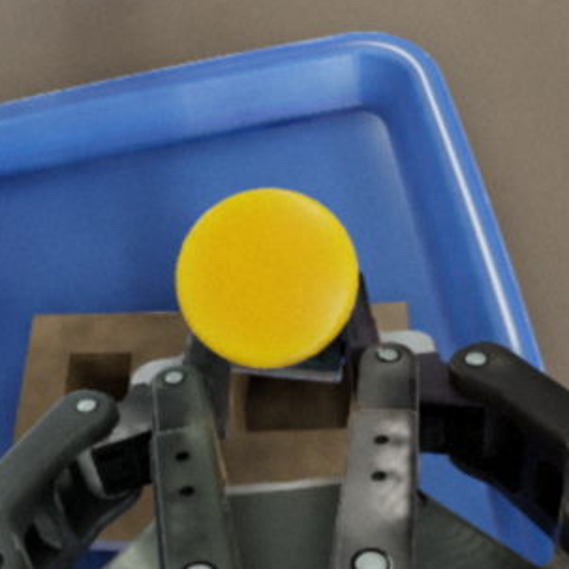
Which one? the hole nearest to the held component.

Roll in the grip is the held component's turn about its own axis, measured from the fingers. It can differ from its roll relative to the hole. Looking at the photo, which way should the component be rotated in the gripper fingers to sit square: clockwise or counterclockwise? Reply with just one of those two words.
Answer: counterclockwise

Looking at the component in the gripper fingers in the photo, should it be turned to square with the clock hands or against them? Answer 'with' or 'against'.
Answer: against

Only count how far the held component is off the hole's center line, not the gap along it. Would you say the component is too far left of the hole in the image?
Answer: No

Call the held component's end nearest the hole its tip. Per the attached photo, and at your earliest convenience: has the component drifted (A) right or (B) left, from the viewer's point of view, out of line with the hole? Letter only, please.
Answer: A

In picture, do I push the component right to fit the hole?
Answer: No

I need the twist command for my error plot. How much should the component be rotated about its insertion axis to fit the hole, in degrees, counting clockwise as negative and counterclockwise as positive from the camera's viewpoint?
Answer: 7°

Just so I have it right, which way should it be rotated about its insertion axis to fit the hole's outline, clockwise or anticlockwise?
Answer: Anticlockwise

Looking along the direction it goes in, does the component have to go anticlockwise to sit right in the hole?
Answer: Yes

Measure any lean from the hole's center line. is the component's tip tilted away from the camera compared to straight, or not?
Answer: yes

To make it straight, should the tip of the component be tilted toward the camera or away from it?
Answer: The tip should be tilted 15° toward the camera.

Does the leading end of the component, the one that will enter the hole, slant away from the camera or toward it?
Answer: away

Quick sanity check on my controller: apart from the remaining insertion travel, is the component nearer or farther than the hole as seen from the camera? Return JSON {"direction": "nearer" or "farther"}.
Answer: {"direction": "farther"}

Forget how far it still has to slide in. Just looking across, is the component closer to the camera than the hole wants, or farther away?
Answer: farther away
